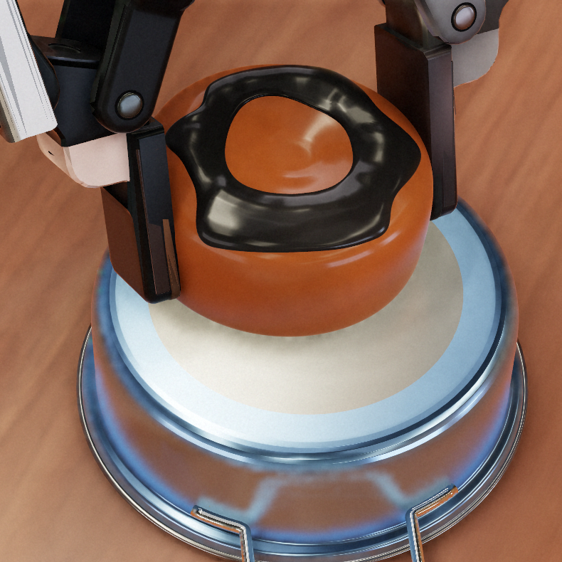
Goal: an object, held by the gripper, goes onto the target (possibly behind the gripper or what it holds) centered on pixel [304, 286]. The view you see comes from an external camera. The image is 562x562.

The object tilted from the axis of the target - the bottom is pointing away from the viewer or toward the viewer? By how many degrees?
Toward, 3.6 degrees

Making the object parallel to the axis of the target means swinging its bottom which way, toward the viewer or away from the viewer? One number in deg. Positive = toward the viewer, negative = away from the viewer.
-3.6

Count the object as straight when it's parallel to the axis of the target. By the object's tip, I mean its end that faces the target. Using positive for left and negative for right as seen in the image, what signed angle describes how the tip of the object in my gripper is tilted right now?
4.3°

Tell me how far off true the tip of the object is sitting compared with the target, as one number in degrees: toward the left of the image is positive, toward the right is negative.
4.3°

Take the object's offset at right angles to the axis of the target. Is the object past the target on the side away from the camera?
Yes
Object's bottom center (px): (277, 236)
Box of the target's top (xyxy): [101, 139, 511, 454]
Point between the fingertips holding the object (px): (287, 261)
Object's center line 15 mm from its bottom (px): (284, 184)
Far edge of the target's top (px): (307, 136)
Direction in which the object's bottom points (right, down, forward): [-0.07, 0.65, 0.76]
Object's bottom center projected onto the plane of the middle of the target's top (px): (277, 256)
